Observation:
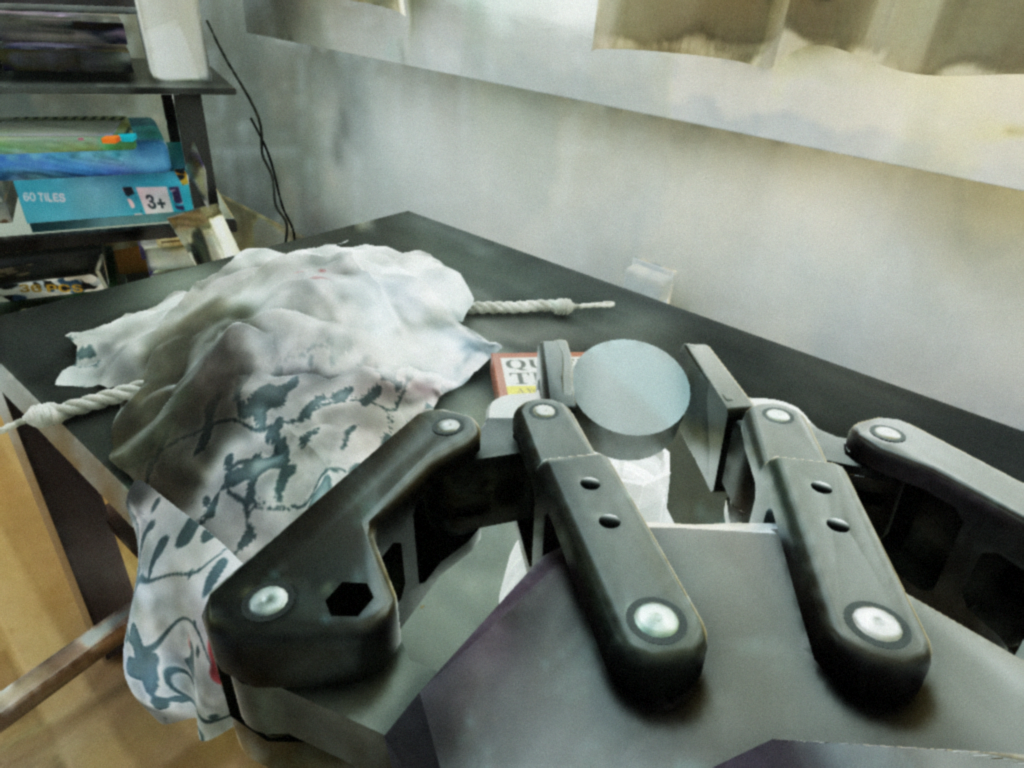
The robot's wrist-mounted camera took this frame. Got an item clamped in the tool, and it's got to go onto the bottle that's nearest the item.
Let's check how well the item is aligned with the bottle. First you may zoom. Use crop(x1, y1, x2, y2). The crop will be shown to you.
crop(540, 370, 720, 550)
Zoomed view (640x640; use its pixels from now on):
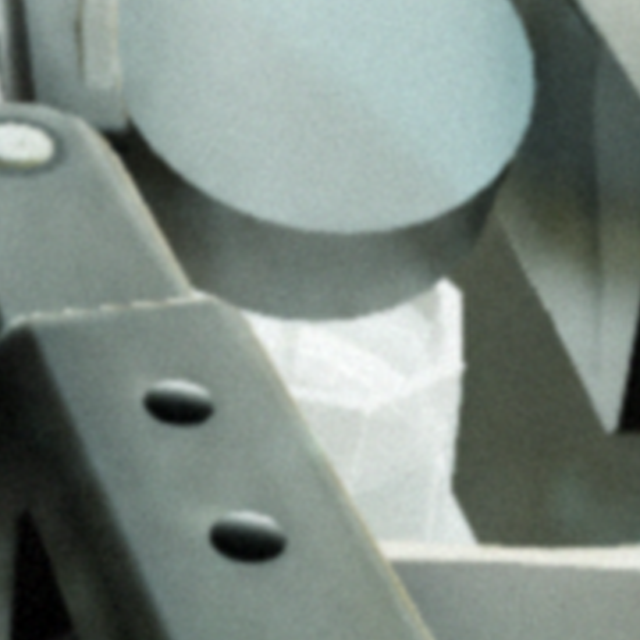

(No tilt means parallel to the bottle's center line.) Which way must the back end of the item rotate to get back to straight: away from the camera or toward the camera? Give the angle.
Away from the camera, 21.5°

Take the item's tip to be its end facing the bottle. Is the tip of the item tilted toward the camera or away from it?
away

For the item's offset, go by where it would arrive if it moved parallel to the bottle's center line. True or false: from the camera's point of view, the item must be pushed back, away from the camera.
False

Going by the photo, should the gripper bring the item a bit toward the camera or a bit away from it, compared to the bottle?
A bit toward the camera, 2.4 mm.

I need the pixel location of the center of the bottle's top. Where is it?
(308, 302)

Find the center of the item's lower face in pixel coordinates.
(293, 147)

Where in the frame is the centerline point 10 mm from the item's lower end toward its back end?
(316, 68)

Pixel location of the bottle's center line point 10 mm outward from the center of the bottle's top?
(332, 195)

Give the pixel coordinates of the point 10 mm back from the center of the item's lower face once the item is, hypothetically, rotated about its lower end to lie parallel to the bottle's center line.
(317, 33)

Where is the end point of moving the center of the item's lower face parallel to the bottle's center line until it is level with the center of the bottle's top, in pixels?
(267, 273)
